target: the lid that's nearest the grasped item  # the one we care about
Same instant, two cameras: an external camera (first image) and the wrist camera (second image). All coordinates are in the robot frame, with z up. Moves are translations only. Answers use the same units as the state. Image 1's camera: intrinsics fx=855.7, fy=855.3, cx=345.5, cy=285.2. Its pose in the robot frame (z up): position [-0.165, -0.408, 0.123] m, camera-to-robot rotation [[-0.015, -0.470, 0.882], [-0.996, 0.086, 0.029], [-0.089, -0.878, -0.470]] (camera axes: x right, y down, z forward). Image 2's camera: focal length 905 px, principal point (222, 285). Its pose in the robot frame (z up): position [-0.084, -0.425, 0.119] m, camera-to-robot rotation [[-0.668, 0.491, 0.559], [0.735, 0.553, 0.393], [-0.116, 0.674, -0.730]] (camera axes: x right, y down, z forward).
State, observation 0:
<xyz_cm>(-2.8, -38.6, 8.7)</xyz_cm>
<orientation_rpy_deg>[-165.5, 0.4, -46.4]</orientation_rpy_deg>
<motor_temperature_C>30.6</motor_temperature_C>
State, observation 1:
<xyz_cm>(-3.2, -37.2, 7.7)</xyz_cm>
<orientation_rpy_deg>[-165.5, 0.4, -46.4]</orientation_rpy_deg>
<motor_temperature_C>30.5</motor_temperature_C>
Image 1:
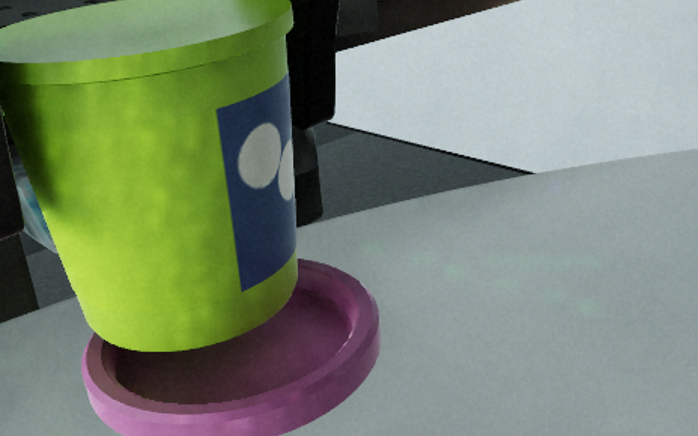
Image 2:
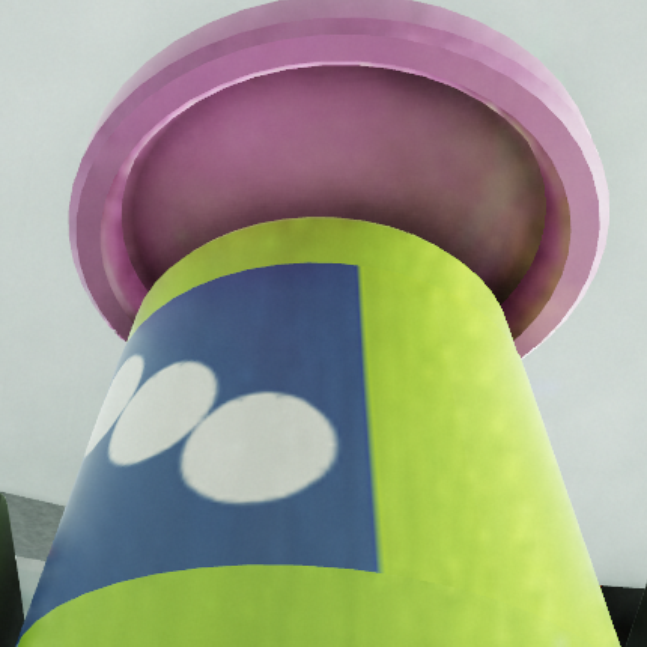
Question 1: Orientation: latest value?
[-165.5, 0.4, -46.4]
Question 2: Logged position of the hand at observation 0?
(-2.8, -38.6, 8.7)
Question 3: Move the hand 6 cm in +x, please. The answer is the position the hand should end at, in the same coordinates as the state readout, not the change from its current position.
(2.8, -37.2, 7.7)
